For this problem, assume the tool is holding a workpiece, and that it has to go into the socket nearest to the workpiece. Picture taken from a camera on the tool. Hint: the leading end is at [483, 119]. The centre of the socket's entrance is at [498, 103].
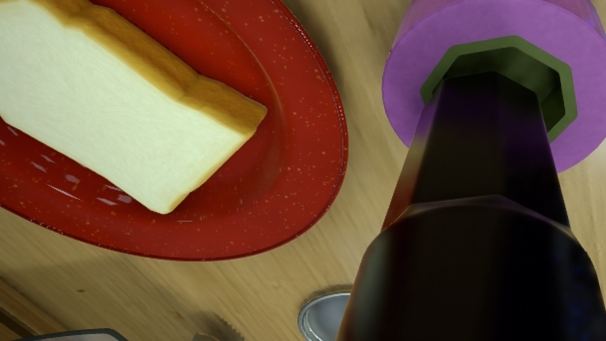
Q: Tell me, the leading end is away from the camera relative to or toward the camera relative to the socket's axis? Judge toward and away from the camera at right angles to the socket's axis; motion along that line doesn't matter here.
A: Away
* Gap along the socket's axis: 3 mm
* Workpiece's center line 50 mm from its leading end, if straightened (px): [478, 213]
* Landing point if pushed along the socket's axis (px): [483, 114]
